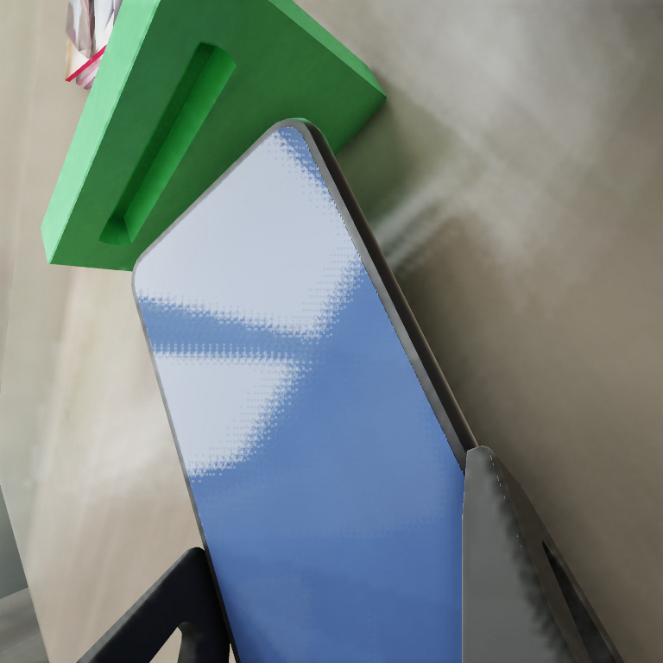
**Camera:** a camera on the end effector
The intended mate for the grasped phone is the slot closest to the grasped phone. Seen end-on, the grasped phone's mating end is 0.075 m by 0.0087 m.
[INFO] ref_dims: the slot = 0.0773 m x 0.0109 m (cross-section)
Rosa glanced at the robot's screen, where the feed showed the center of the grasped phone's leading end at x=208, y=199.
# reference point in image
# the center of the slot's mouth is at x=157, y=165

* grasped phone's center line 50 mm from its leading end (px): x=267, y=359
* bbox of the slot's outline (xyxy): [98, 44, 234, 245]
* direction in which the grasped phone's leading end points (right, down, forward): [-0.38, -0.89, 0.27]
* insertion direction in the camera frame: [-0.39, -0.87, 0.30]
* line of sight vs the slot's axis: 44 degrees
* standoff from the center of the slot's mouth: 20.1 mm
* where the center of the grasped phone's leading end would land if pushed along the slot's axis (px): x=189, y=147
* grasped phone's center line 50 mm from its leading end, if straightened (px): x=269, y=356
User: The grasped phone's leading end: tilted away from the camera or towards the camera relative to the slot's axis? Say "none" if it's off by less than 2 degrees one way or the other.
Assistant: towards
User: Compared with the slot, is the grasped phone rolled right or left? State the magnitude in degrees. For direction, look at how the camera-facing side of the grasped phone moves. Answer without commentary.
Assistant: right, 10 degrees
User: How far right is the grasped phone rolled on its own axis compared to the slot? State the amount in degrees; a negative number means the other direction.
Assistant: 10
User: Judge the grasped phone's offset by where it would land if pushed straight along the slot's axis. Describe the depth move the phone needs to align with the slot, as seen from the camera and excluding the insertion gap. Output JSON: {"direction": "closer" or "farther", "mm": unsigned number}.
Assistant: {"direction": "farther", "mm": 3.5}
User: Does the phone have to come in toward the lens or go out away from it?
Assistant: out
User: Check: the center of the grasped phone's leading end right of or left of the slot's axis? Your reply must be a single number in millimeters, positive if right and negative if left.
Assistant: 10.4
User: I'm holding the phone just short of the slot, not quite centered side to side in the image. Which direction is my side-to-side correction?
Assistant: Leftward.
